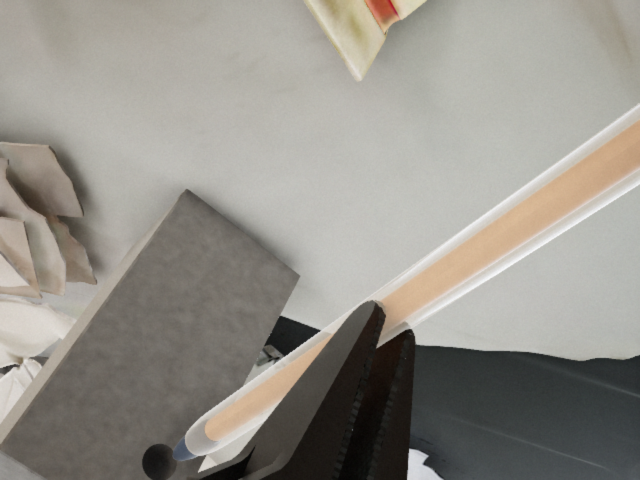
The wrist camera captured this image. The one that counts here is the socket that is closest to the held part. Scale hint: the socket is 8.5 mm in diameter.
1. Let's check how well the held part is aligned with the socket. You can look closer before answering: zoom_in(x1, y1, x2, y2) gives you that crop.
zoom_in(100, 330, 250, 480)
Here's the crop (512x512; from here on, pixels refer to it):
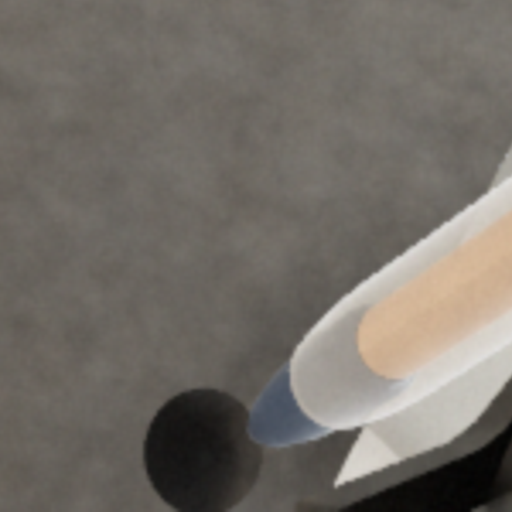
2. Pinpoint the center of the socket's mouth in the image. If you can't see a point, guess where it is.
(203, 451)
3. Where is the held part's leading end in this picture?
(258, 431)
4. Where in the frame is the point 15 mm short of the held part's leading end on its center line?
(364, 360)
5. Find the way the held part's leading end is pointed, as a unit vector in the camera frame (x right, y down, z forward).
[-0.57, 0.49, 0.66]
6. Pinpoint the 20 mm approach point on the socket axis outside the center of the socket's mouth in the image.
(322, 403)
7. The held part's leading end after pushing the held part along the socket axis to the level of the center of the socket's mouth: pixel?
(200, 454)
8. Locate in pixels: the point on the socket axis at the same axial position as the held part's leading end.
(261, 428)
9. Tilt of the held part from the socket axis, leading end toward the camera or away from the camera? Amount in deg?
6 degrees toward
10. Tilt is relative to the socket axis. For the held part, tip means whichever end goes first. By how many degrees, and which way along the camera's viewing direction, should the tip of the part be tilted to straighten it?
6° away from the camera
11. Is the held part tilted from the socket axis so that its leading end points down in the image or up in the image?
Down
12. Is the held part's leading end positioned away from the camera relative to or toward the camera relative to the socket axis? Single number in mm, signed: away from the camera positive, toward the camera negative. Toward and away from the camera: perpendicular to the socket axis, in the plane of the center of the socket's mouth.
-0.3
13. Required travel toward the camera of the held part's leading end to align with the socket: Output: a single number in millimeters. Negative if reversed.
-0.3
